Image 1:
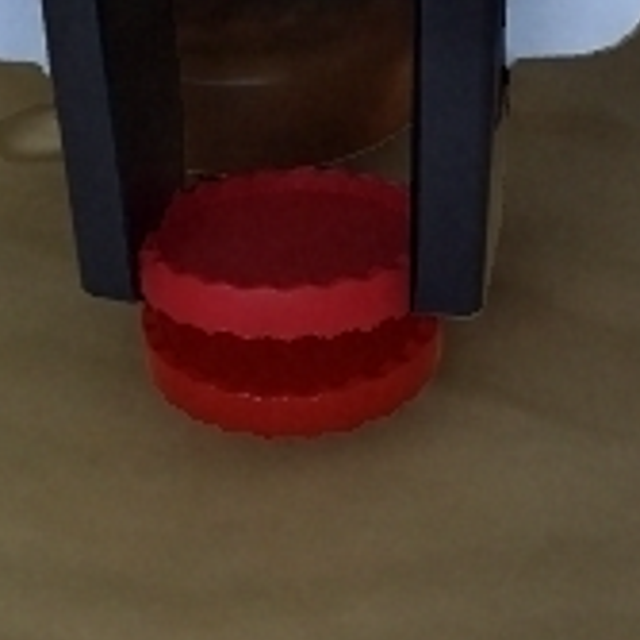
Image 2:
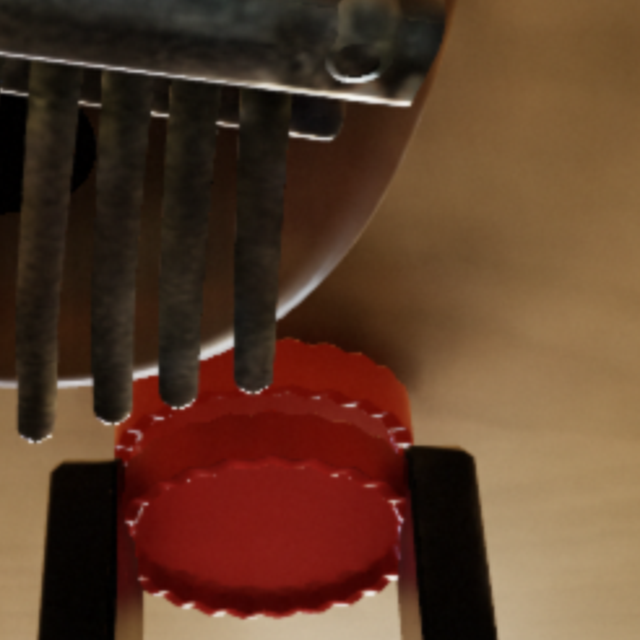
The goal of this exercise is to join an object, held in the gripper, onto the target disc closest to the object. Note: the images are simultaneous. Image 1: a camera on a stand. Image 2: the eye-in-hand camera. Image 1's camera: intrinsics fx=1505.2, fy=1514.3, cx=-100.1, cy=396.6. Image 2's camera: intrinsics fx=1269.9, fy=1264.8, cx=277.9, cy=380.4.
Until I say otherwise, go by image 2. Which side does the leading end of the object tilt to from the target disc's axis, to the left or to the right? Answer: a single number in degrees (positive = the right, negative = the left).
1

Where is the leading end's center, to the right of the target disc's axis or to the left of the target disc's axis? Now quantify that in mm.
right, 0.1 mm

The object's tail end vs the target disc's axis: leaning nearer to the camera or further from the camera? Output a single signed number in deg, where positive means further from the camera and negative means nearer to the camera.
-9

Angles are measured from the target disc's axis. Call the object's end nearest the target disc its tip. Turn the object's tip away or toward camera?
toward
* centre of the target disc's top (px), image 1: (287, 304)
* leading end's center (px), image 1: (286, 274)
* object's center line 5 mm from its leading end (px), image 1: (286, 230)
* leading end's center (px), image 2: (266, 498)
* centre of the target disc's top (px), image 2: (264, 460)
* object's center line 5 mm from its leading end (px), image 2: (267, 539)
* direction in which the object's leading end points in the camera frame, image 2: [-0.02, -0.79, 0.62]
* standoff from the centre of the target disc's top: 4.2 mm
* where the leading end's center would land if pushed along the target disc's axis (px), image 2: (265, 461)
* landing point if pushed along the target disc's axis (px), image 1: (288, 306)
